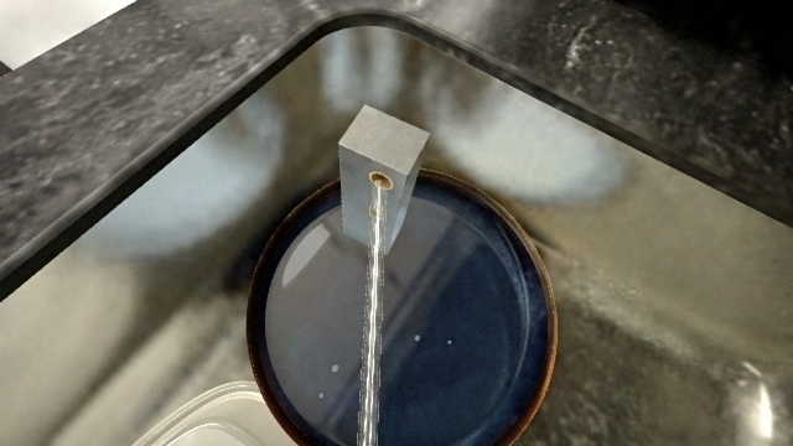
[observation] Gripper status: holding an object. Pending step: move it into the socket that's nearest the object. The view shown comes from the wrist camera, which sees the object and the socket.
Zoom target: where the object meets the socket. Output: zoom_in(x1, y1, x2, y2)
zoom_in(290, 110, 420, 240)
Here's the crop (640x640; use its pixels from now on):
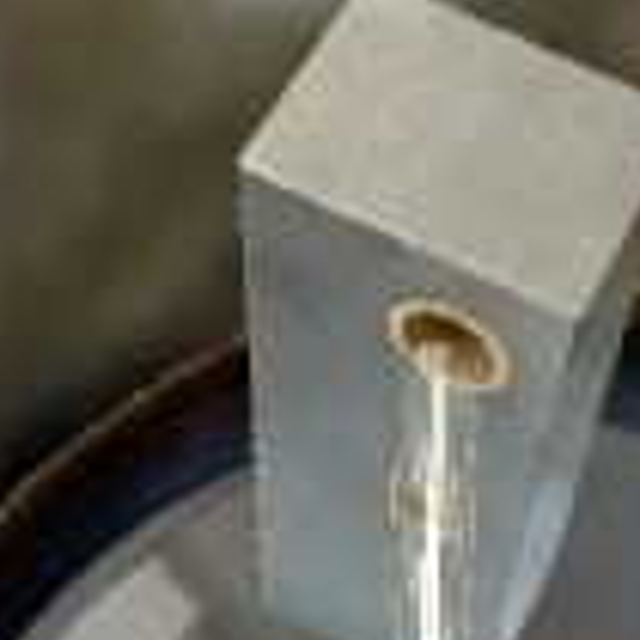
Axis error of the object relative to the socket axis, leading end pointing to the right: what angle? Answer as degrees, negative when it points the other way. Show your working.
Leading end at (441, 359)
30 mm back along its center line: (429, 615)
If it were straight, that would be at (309, 586)
The difference has a component of 117.6 px to the right
At about 10.08 px/mm, that's 117.6 / 10.08 = 11.7 mm
Its tail end leans asin(11.7 / 30) = 23° that way, so its leading end points to the left
=> -23
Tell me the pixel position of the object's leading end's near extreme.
(451, 340)
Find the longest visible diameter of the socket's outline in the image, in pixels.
111 px
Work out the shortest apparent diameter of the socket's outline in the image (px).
56 px
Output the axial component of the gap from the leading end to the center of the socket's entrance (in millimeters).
1.9 mm
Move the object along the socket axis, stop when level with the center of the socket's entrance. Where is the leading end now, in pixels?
(449, 346)
